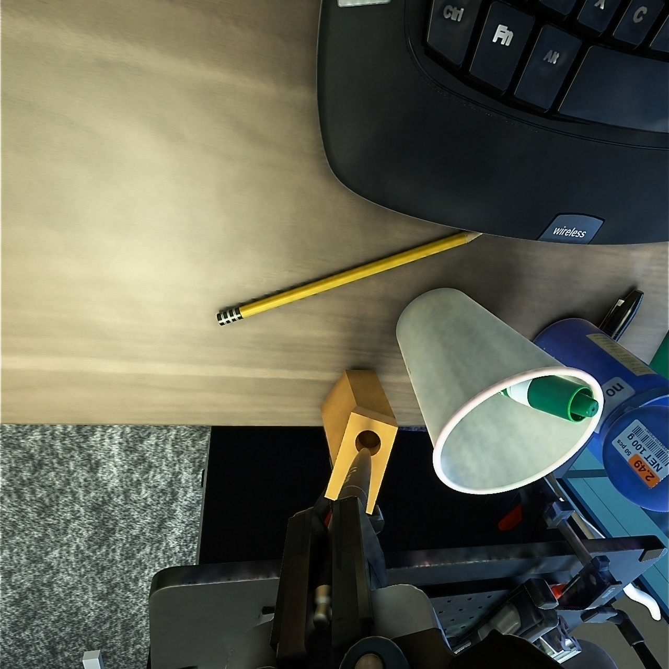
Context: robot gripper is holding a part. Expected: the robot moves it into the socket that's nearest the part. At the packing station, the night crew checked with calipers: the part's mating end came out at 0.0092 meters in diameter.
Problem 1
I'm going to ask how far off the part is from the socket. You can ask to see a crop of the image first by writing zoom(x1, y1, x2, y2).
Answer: zoom(310, 410, 410, 510)
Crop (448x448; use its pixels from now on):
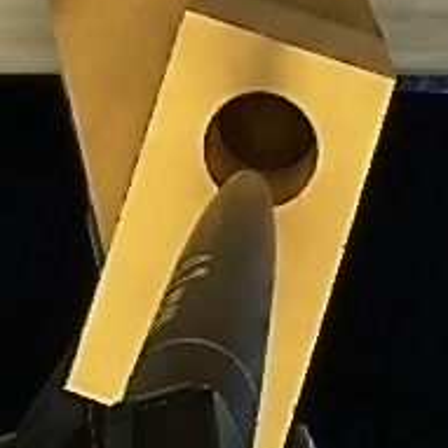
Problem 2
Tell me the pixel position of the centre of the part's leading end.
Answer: (247, 191)
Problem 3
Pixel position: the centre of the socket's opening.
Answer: (260, 149)
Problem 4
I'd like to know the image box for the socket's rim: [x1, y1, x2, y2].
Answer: [203, 91, 318, 208]
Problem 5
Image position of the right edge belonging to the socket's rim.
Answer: (318, 150)
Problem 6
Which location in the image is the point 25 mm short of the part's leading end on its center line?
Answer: (232, 249)
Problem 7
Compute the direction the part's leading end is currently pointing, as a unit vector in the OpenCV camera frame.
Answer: [0.14, 0.05, 0.99]
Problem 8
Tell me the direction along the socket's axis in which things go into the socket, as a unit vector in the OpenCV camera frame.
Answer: [0.12, 0.11, 0.99]
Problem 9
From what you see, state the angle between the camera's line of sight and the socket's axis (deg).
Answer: 9
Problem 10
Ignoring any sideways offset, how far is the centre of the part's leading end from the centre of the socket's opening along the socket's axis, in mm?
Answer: Hard to tell from nearly end-on: about 0 to 9 mm. A look from the side would settle it.
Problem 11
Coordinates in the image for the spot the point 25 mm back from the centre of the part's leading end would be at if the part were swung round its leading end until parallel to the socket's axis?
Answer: (236, 235)
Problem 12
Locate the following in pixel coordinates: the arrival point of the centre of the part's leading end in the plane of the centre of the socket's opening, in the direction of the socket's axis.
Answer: (248, 189)
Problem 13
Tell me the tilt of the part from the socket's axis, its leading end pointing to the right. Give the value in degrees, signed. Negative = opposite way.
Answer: +1
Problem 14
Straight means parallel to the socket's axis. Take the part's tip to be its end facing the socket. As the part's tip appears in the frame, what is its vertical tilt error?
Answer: Tip tilted up
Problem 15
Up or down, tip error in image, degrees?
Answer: Up 3°
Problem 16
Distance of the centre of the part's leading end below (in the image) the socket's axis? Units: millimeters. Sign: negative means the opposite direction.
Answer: +4.7
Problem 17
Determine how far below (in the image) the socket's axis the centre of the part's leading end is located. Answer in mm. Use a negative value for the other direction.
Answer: +4.7
